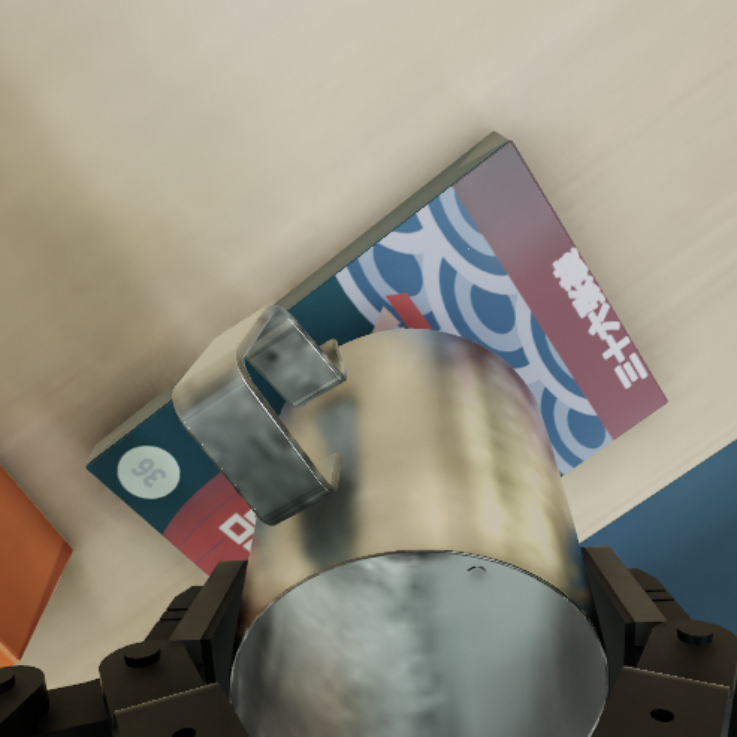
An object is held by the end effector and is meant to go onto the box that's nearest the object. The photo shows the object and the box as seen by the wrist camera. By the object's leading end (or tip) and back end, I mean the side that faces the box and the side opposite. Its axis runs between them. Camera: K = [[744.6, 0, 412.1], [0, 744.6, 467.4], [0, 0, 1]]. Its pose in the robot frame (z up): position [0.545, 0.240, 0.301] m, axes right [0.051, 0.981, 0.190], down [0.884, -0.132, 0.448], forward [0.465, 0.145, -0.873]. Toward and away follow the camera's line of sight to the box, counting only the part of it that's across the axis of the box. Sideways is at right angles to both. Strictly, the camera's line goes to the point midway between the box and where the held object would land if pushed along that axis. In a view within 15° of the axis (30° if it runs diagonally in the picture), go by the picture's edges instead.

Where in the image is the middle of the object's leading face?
(410, 452)
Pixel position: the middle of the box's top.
(394, 433)
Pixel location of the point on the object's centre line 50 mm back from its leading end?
(415, 578)
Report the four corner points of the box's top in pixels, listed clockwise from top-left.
(81, 467), (517, 130), (669, 403), (301, 660)
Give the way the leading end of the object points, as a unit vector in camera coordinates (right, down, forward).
[-0.02, -0.52, 0.85]
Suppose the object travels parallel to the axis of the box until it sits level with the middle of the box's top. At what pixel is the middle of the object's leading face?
(392, 411)
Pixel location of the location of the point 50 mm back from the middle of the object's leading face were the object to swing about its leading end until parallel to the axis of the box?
(458, 561)
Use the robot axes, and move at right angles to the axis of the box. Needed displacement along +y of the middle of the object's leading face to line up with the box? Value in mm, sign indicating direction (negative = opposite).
0.0
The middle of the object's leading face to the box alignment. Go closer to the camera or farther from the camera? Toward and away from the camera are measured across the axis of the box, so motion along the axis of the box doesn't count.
farther
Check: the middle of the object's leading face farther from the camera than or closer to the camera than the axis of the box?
closer
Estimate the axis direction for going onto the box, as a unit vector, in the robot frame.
[0.00, 0.00, -1.00]
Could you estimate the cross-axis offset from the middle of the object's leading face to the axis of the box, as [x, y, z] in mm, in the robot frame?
[6.8, 0.0, 0.0]
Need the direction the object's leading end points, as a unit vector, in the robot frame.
[-0.06, 0.17, -0.98]
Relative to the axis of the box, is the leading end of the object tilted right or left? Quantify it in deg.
right, 10.5°
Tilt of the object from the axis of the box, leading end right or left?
right
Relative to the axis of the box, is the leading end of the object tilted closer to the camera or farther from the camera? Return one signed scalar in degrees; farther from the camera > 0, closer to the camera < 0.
-0.4
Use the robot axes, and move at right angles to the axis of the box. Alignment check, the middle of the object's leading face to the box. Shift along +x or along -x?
+x
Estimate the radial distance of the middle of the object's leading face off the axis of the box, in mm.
6.8 mm
